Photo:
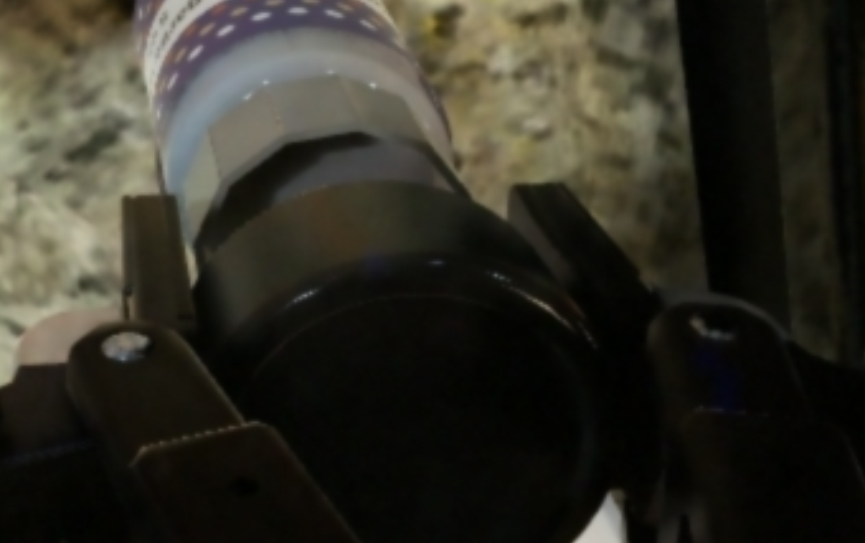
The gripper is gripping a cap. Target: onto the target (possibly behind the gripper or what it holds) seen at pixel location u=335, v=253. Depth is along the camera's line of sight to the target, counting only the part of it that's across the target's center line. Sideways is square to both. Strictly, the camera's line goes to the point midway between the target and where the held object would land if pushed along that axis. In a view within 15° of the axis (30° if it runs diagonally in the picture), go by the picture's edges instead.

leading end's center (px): x=365, y=349
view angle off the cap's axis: 33°
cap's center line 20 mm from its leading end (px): x=403, y=450
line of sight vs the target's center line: 31°
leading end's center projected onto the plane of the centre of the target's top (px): x=324, y=235
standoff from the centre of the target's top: 27.8 mm
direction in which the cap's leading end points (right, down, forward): [-0.04, -0.39, 0.92]
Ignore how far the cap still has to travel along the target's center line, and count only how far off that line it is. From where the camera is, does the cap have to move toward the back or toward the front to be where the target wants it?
back
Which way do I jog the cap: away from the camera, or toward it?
away
